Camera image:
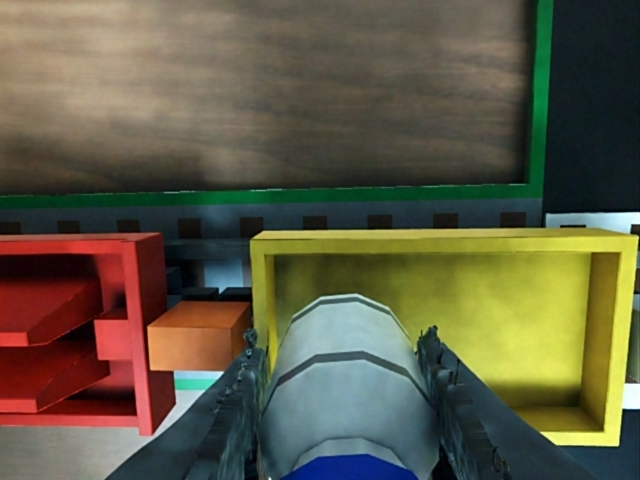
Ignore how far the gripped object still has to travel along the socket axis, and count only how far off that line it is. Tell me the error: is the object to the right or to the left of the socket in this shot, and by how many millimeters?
To the left, 23.1 millimeters
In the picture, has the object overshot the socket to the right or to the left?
It has overshot to the left.
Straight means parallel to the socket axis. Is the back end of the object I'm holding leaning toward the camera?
No.
